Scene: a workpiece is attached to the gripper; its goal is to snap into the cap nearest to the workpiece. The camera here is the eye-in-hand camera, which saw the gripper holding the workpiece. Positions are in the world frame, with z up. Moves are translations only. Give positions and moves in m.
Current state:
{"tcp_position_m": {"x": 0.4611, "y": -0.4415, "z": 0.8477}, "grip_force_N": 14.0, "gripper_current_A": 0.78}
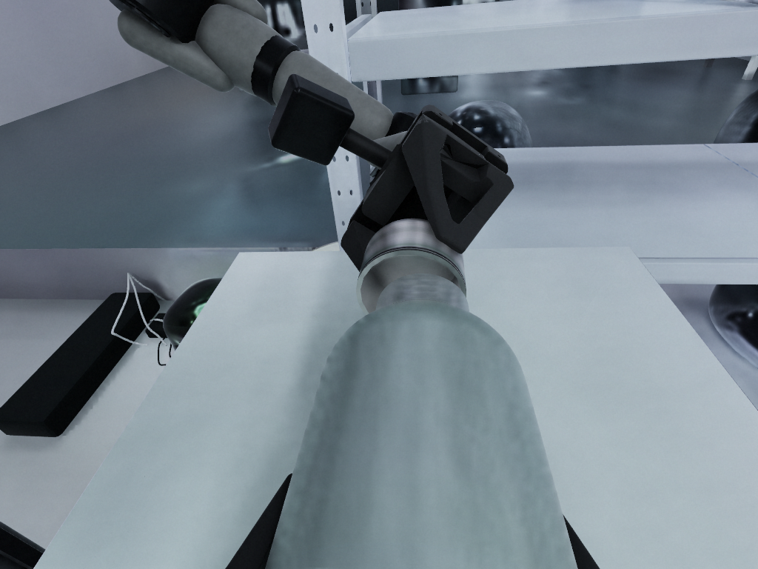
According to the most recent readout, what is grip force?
14.0 N

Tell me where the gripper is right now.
{"x": 0.4611, "y": -0.4415, "z": 0.8477}
